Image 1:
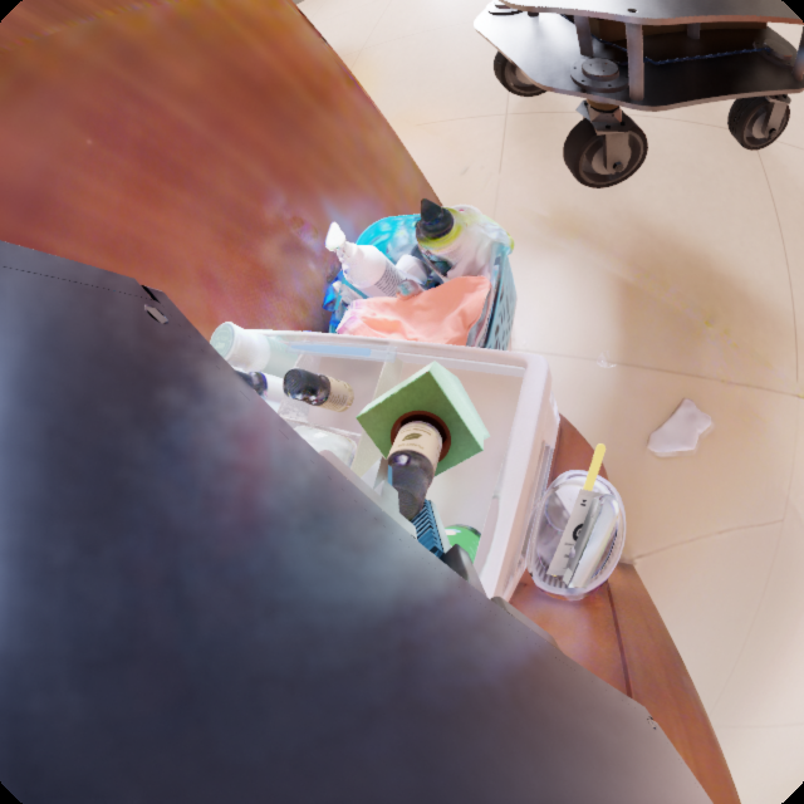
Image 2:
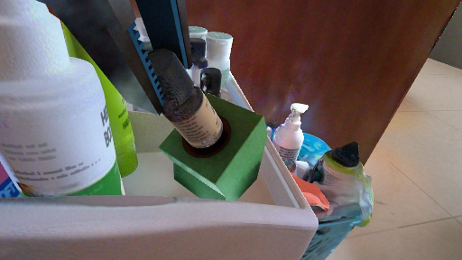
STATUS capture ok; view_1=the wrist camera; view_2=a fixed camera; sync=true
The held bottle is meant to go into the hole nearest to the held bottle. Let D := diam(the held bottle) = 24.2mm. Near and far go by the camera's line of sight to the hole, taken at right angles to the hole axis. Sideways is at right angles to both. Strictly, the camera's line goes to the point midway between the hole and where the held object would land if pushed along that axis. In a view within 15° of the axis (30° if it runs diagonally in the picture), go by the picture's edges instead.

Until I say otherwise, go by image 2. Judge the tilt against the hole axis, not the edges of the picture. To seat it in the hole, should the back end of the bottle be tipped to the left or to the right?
right
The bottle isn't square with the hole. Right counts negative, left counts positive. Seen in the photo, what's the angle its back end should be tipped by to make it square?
-4°
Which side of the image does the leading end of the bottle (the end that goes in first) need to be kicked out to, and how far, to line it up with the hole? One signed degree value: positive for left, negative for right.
4°
